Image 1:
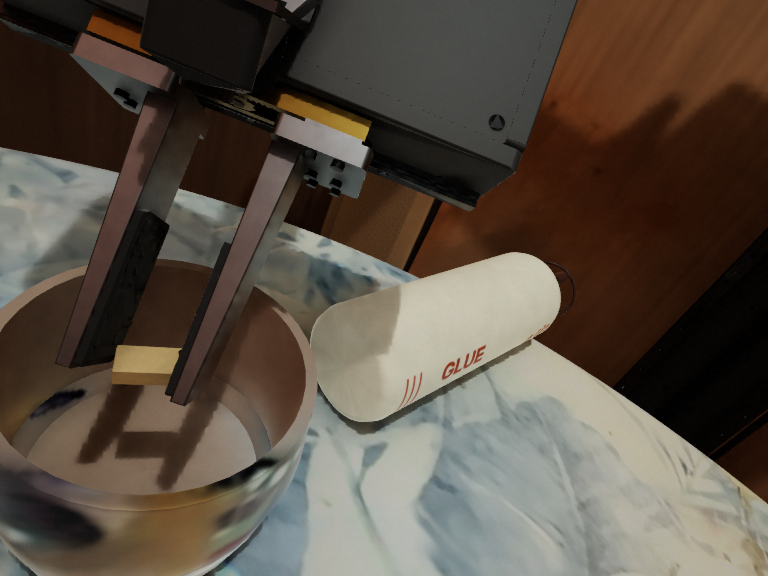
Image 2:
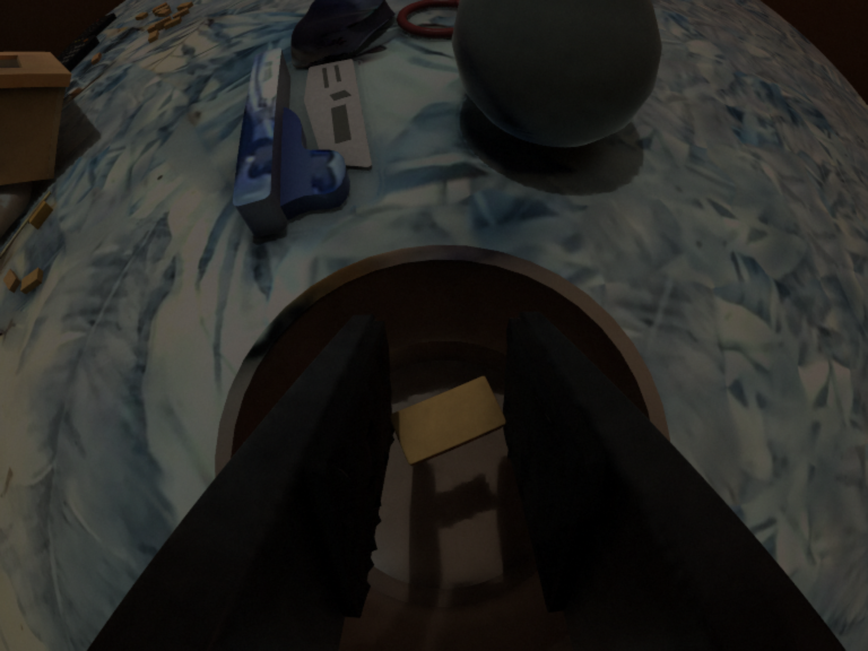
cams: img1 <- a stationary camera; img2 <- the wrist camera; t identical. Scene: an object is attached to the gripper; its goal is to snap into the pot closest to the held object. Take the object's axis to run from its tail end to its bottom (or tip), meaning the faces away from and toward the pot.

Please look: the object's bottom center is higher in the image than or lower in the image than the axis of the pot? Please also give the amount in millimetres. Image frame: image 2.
higher, 7 mm

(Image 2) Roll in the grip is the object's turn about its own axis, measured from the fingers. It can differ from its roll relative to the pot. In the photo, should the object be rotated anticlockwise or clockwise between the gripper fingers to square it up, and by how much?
It should be rotated 22° clockwise between the fingers.

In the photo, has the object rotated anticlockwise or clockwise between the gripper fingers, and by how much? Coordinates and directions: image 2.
It has rotated 22° anticlockwise between the fingers.
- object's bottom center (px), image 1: x=150, y=371
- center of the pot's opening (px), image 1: x=165, y=358
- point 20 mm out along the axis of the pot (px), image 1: x=172, y=313
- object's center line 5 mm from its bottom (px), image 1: x=151, y=361
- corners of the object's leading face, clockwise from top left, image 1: x=116, y=357, x=185, y=360, x=184, y=386, x=111, y=384
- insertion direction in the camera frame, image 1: [-0.35, 0.74, 0.58]
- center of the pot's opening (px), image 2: x=442, y=461
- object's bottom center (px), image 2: x=447, y=424
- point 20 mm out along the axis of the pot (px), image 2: x=441, y=453
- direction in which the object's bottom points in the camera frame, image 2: [0.02, 0.38, 0.92]
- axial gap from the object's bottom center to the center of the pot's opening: 1 mm
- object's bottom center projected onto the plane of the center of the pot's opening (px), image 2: x=447, y=424
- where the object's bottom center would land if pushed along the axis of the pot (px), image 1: x=150, y=373

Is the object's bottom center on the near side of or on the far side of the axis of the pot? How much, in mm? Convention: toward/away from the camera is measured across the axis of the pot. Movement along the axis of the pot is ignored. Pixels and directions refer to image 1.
near side, 6 mm

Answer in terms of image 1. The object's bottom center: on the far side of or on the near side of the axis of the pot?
near side
